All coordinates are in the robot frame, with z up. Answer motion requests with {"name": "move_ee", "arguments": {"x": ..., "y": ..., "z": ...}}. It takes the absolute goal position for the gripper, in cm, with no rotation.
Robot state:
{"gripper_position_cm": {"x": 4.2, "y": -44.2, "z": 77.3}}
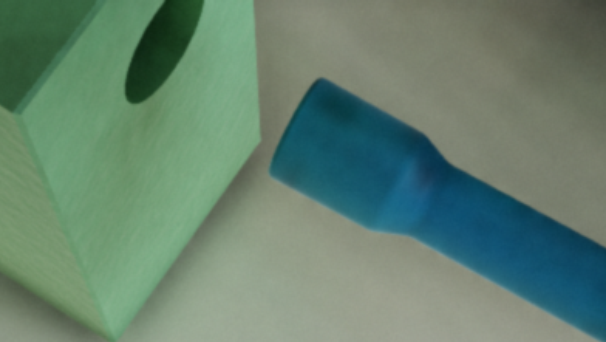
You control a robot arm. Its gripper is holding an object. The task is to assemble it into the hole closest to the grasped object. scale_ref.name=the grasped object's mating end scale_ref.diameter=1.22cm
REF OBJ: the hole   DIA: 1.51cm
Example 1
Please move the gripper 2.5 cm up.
{"name": "move_ee", "arguments": {"x": 4.2, "y": -44.2, "z": 79.8}}
